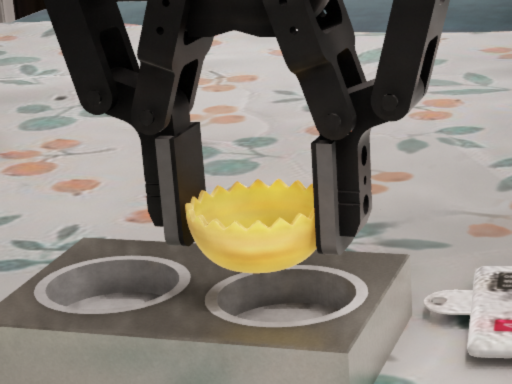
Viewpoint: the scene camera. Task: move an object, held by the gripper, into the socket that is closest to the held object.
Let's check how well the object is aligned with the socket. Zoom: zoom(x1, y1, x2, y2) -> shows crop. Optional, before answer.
zoom(120, 94, 410, 384)
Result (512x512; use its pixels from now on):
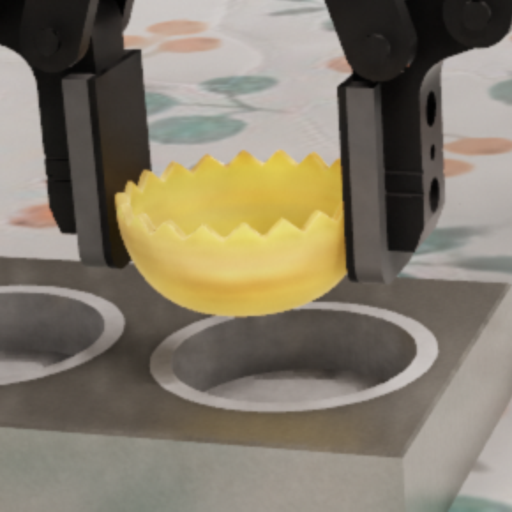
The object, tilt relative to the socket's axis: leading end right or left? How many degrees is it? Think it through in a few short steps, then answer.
Leading end at (250, 295)
20 mm back along its center line: (243, 193)
If it were straight, that would be at (243, 193)
The difference has a component of 0.1 px right
At about 5.45 px/mm, that's 0.1 / 5.45 = 0.0 mm
Its rear end leans asin(0.0 / 20) = 0° that way
Final answer: 0°
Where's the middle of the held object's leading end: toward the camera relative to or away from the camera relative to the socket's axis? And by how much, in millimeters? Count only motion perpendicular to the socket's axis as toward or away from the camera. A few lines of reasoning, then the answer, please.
Leading end at (250, 295), socket at (293, 353)
Gap along the axis ≈ 14.9 mm
Pushed straight in, it lands at (256, 369)
Its miss has a component of 13.6 px toward the camera
Scale that way ≈ 2.0 px/mm
Offset = 13.6 / 2.0 = 6.8 mm
Final answer: Toward, 6.8 mm
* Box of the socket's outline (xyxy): [170, 308, 416, 403]
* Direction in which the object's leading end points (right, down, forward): [0.07, 0.95, 0.29]
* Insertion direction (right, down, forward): [0.07, 0.95, 0.30]
